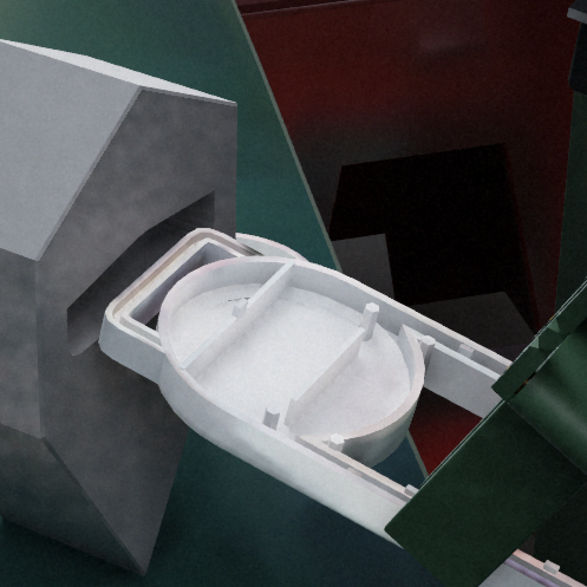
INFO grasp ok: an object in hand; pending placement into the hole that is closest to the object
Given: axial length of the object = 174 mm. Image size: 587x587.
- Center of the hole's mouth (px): (143, 267)
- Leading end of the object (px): (145, 284)
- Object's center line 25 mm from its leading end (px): (234, 331)
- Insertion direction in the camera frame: [-0.83, -0.30, 0.47]
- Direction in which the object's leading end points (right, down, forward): [-0.84, -0.45, 0.31]
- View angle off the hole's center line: 62°
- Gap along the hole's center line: 5.6 mm
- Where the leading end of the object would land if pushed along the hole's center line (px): (126, 277)
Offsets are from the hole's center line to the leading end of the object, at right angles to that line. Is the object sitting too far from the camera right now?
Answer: No
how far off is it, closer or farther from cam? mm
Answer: closer, 6.4 mm
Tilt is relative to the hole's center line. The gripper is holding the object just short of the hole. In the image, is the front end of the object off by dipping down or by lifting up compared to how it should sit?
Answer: up
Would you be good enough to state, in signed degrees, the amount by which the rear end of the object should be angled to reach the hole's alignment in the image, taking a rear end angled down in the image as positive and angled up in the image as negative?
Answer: -8°
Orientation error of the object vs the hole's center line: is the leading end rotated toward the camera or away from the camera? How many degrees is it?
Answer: 9° toward
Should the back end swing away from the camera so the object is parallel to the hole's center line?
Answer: No
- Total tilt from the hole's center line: 12°
